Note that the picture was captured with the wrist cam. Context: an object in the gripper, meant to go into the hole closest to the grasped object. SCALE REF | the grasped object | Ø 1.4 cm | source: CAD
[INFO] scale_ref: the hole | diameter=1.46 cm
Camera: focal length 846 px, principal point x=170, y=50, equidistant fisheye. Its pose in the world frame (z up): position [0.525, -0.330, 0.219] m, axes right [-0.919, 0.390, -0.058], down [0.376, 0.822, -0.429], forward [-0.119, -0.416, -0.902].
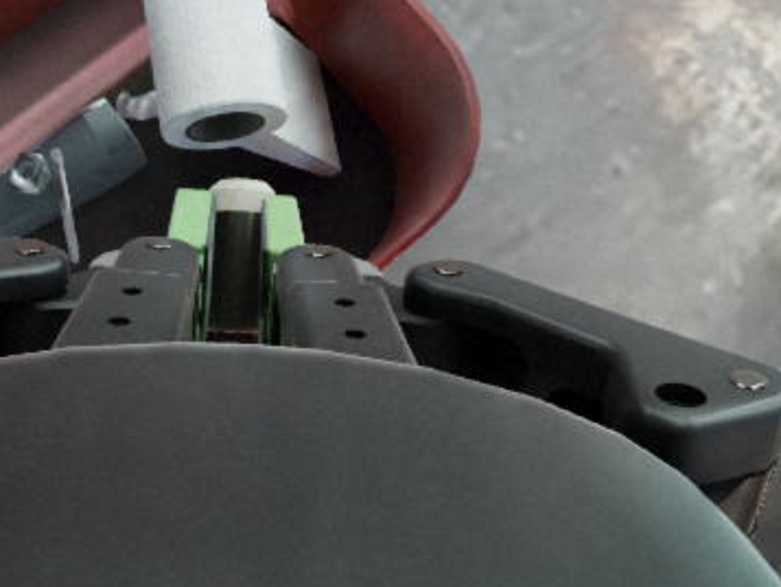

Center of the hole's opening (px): x=225, y=127
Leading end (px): x=242, y=183
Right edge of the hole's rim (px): x=260, y=121
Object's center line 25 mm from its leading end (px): x=235, y=308
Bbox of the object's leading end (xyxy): [211, 177, 274, 189]
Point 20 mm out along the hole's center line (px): x=240, y=220
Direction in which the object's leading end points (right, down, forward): [0.07, -0.94, 0.33]
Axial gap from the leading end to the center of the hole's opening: 13.1 mm
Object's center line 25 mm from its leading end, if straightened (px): x=262, y=305
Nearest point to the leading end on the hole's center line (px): x=234, y=187
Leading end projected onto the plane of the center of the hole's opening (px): x=232, y=123
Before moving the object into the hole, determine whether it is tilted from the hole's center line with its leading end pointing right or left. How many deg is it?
Right, 12°
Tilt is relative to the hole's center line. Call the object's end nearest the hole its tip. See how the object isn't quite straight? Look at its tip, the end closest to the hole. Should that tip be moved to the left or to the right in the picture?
Left
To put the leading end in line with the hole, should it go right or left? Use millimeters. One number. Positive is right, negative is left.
-1.7
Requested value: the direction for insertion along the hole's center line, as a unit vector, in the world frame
[-0.27, -0.96, 0.00]
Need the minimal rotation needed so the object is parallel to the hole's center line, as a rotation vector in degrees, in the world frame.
[6, -2, 12]
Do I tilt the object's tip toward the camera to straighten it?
No.
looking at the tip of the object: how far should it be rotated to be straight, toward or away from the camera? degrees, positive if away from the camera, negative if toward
+5°
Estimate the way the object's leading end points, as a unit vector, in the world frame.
[-0.46, -0.88, 0.10]
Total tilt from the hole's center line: 13°
